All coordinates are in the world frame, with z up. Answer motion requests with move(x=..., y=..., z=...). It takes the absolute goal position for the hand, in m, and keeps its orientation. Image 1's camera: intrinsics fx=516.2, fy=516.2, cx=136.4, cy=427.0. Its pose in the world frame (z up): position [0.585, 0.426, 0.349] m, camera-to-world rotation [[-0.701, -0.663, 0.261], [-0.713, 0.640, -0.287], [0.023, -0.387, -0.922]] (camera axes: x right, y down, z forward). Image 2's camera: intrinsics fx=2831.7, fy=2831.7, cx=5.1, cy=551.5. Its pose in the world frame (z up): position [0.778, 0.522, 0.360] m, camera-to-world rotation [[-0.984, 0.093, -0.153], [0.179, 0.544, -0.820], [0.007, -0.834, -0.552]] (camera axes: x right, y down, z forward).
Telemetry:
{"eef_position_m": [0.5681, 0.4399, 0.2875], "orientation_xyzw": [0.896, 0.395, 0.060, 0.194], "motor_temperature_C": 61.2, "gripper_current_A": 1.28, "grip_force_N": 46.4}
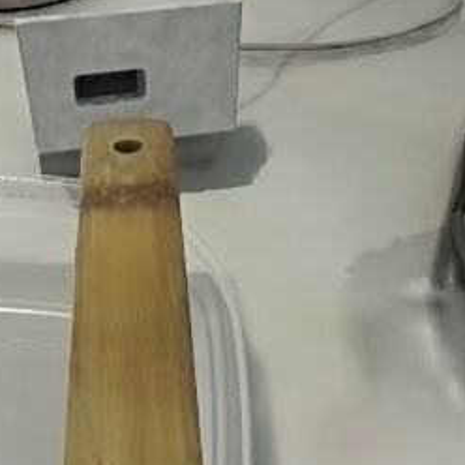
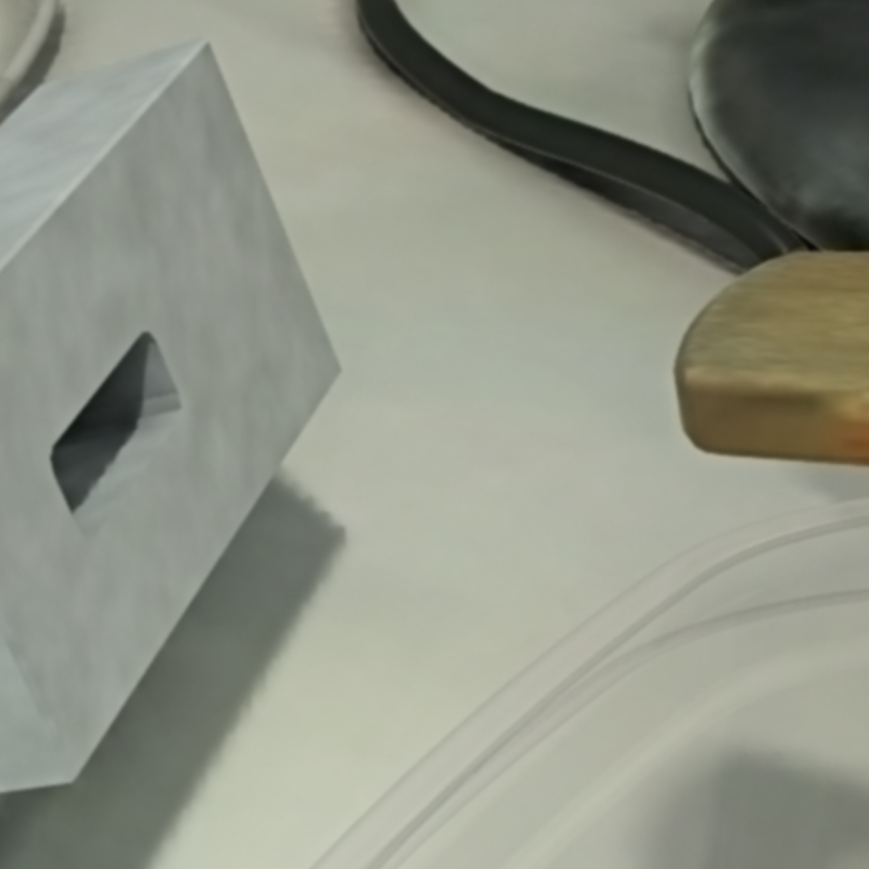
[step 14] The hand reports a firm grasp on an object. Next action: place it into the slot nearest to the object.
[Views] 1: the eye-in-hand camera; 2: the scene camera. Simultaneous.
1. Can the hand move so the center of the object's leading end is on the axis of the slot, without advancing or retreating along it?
move(x=0.5668, y=0.4363, z=0.2893)
